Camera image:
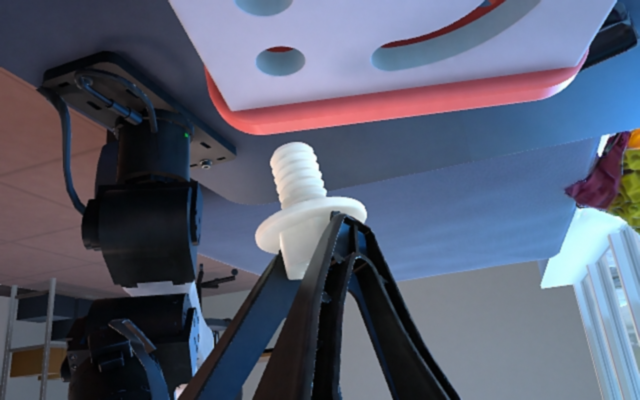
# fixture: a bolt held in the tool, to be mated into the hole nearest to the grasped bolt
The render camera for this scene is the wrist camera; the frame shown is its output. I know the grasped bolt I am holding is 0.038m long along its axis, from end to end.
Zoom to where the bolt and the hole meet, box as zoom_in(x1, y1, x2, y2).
zoom_in(90, 0, 430, 340)
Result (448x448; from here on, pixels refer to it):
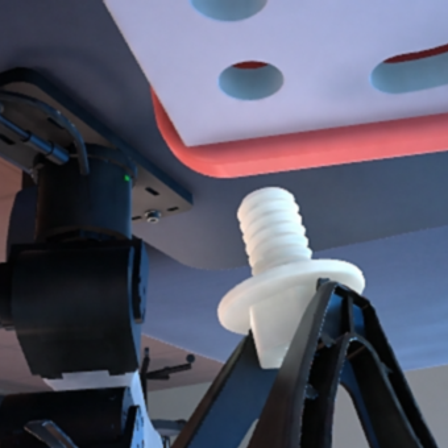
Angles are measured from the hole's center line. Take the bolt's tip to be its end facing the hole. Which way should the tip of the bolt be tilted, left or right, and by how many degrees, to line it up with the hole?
Right, 9.4 degrees
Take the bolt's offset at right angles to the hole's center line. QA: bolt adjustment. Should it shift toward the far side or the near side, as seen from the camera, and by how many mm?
Near side, 9 mm
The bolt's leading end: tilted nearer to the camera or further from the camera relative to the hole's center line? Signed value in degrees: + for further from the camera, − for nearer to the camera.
+5.3
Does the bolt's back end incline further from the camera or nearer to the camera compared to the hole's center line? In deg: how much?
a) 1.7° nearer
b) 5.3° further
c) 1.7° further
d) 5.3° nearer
d
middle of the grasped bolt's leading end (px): [265, 199]
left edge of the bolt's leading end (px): [238, 205]
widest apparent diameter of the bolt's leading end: 55 px
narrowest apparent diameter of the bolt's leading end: 28 px
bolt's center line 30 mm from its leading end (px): [296, 315]
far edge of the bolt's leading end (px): [266, 213]
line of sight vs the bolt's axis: 59.7°
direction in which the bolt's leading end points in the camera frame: [-0.25, -0.88, 0.41]
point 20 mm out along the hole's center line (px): [256, 156]
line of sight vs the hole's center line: 54.9°
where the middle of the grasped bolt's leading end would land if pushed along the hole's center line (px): [257, 102]
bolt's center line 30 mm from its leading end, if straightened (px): [274, 322]
